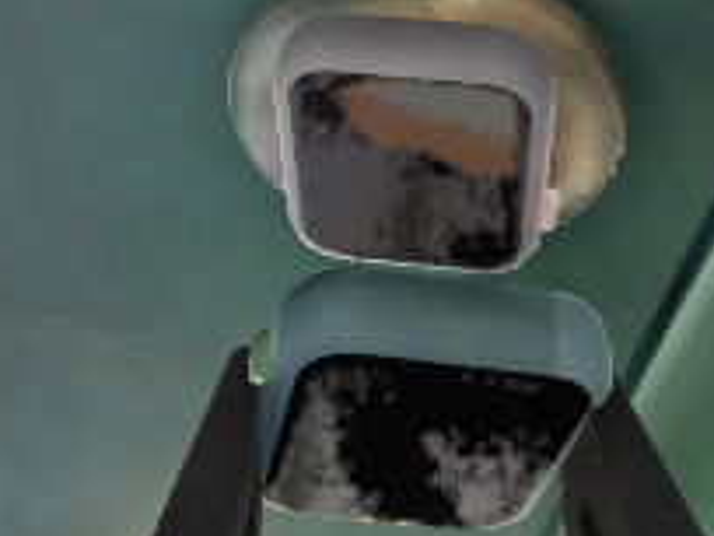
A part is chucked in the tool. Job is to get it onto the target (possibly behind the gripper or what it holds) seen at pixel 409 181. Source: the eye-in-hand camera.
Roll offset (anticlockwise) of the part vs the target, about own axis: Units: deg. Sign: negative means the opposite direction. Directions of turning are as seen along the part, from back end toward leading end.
-13
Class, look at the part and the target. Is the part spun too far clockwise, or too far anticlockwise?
clockwise
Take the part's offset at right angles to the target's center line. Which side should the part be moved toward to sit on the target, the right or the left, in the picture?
left
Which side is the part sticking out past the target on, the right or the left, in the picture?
right
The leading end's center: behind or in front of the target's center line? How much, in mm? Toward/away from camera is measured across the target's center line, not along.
3 mm behind
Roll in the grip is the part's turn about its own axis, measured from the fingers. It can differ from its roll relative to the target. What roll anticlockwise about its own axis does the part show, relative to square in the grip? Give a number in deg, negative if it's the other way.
-10
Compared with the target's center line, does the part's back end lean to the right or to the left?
right
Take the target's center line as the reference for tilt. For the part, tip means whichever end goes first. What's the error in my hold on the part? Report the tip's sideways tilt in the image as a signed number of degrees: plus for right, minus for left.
-8°
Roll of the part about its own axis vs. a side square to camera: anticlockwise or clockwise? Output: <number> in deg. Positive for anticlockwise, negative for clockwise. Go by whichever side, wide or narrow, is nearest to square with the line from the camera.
-13
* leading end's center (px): (417, 377)
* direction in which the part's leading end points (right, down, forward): [0.00, -0.66, 0.75]
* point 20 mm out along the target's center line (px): (387, 309)
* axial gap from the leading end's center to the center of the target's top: 26 mm
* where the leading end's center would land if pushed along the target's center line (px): (441, 202)
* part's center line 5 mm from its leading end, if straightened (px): (411, 417)
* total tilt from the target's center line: 8°
